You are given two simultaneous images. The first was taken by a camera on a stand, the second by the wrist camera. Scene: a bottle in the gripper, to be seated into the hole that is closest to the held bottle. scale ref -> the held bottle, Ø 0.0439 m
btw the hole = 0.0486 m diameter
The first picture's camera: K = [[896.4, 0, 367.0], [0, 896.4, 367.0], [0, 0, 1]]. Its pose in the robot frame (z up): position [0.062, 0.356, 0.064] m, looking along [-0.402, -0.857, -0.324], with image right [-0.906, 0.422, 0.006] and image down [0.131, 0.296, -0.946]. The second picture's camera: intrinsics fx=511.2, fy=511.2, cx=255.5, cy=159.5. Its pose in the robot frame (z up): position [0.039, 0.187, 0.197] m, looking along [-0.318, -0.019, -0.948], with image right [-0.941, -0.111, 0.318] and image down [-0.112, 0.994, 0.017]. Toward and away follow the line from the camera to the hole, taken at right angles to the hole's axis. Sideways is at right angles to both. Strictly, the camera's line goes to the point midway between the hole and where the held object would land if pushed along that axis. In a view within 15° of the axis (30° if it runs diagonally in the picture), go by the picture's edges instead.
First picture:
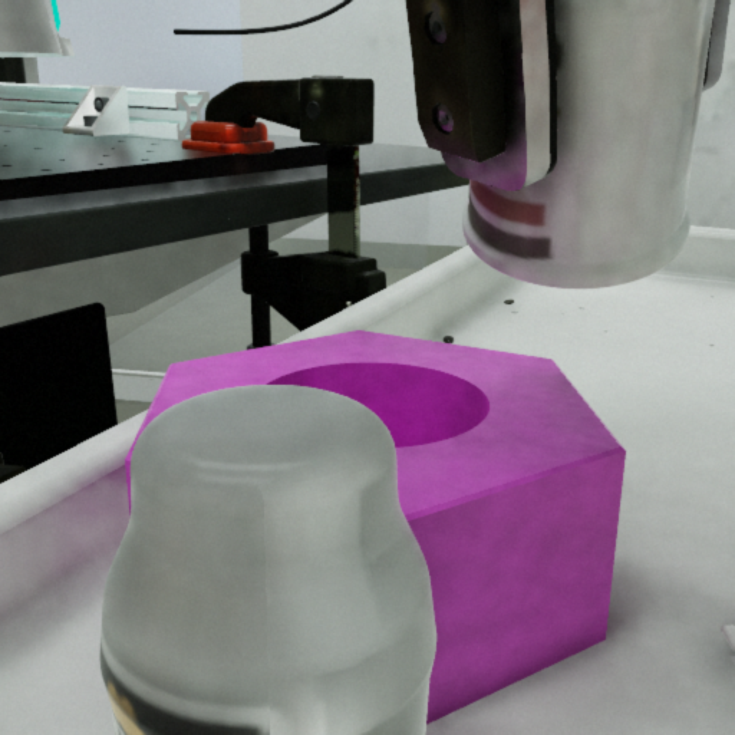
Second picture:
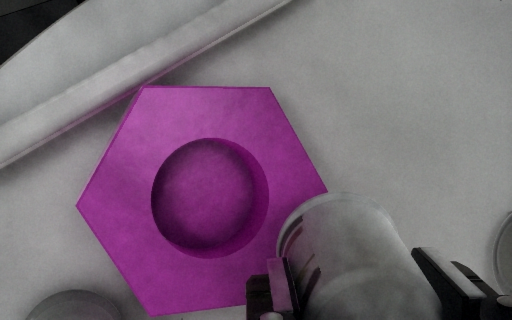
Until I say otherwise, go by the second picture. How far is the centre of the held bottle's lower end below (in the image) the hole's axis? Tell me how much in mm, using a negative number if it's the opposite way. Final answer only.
+0.6
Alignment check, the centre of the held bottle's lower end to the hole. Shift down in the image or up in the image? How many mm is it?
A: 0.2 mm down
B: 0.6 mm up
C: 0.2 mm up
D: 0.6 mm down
B
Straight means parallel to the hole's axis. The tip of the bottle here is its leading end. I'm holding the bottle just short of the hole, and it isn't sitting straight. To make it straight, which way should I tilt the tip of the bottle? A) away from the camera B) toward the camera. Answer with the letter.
B
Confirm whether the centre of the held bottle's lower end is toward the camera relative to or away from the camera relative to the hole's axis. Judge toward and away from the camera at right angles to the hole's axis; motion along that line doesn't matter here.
away
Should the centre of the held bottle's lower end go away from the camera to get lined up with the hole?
no
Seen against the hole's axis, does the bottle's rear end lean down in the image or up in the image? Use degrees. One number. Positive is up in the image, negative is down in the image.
-20.4
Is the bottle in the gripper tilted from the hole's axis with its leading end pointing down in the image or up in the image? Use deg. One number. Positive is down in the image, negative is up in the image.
-20.4
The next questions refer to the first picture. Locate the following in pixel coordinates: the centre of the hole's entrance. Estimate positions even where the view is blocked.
[370, 400]
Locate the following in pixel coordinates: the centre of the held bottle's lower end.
[572, 227]
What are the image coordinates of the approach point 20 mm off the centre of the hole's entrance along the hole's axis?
[371, 306]
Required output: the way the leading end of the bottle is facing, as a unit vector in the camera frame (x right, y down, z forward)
[0.08, 0.76, 0.65]
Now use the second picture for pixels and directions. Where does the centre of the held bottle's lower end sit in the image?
[336, 247]
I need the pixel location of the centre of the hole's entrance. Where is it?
[212, 198]
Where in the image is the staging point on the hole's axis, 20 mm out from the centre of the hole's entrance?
[225, 203]
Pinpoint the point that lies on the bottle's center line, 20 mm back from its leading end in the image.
[348, 275]
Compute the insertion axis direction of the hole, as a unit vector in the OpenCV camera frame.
[-0.32, -0.02, 0.95]
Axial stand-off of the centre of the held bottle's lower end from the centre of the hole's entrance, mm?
34.8 mm
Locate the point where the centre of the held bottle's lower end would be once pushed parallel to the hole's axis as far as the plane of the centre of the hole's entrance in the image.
[298, 232]
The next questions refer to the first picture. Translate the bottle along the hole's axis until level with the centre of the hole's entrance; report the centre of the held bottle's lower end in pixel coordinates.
[559, 390]
